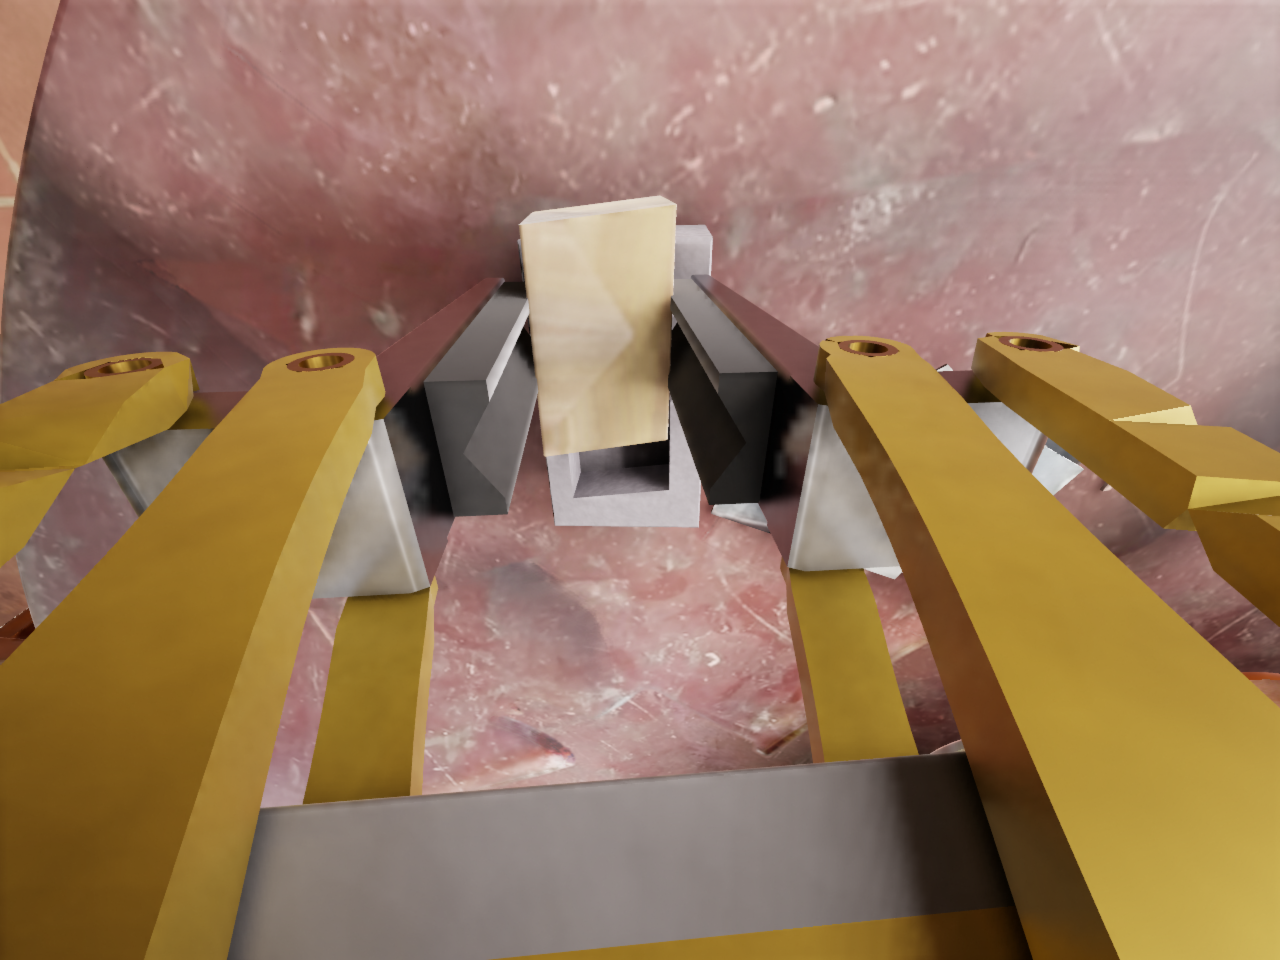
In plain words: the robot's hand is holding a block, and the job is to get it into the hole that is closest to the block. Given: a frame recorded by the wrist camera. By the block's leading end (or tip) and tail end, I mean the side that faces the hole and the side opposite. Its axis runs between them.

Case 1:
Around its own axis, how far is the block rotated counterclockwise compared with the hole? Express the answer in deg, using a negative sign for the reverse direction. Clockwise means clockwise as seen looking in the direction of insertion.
-1
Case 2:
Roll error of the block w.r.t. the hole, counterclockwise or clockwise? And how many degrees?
Clockwise, 1 deg
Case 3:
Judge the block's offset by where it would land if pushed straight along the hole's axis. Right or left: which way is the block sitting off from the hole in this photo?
left
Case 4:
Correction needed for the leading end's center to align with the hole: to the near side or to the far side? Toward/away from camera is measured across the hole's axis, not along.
Far side
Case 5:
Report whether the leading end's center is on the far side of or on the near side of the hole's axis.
Near side
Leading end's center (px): (600, 312)
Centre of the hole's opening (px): (617, 421)
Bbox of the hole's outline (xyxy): [557, 328, 671, 498]
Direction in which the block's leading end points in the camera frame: [-0.08, -0.53, 0.85]
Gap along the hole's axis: 2.7 mm
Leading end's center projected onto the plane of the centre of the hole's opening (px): (601, 309)
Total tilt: 8 deg
